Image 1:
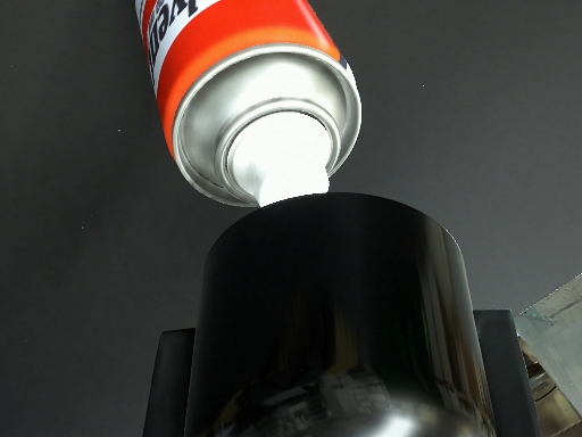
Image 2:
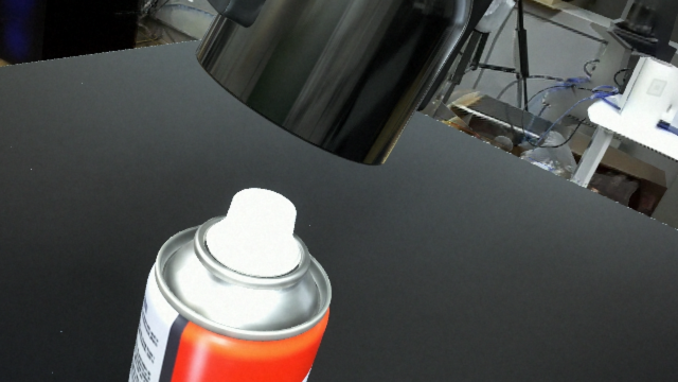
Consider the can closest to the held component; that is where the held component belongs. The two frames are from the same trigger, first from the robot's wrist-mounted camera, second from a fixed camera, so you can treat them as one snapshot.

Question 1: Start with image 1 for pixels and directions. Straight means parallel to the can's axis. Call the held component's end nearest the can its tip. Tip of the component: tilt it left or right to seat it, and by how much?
Left by 16°

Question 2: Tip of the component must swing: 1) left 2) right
1

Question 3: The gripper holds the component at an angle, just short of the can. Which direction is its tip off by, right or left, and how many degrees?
Right, 16 degrees
